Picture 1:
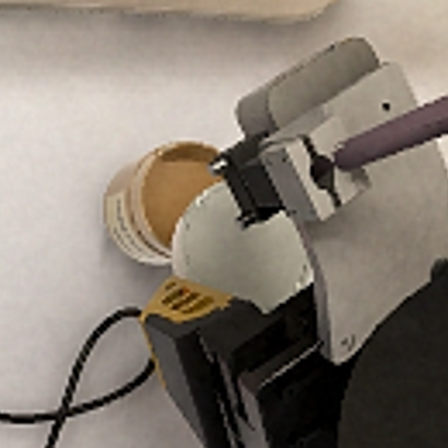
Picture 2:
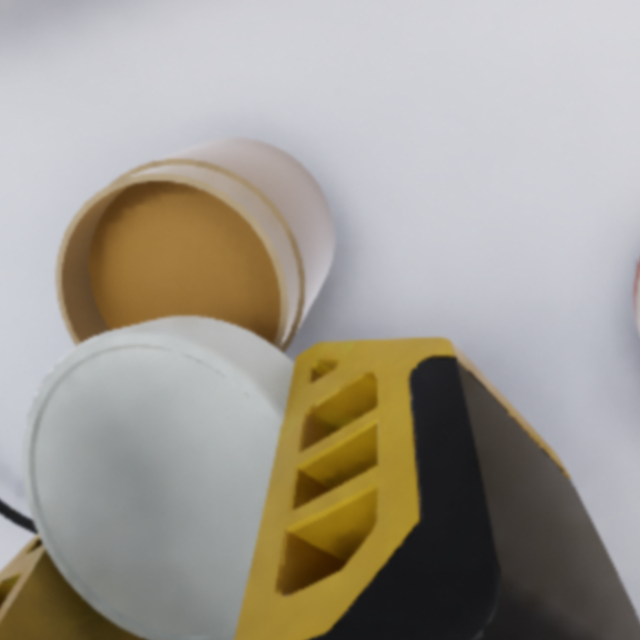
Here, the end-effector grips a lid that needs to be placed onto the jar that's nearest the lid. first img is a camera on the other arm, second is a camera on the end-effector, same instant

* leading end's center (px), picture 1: [237, 256]
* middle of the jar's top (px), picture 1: [193, 198]
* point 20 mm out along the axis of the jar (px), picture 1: [210, 193]
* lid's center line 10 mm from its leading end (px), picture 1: [244, 250]
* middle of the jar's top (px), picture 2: [165, 297]
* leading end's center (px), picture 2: [196, 472]
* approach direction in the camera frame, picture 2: [0.31, -0.35, 0.88]
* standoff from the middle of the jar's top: 23 mm
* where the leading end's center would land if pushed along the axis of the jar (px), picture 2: [233, 411]
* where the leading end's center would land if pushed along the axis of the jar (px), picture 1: [215, 258]
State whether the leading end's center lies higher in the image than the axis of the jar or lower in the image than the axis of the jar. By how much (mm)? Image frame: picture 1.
lower, 26 mm
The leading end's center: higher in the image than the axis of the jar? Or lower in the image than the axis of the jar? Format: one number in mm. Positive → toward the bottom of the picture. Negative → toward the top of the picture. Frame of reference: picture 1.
26
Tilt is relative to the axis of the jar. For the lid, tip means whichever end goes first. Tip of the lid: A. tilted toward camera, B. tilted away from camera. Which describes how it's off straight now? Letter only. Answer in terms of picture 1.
B
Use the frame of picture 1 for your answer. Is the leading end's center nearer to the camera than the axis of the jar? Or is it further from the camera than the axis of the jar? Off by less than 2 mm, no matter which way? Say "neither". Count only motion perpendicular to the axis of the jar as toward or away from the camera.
further
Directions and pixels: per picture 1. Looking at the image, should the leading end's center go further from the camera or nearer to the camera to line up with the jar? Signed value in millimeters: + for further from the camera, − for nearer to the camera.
-5
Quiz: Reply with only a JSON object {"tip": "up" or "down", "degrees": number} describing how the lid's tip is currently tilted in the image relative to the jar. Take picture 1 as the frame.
{"tip": "down", "degrees": 14}
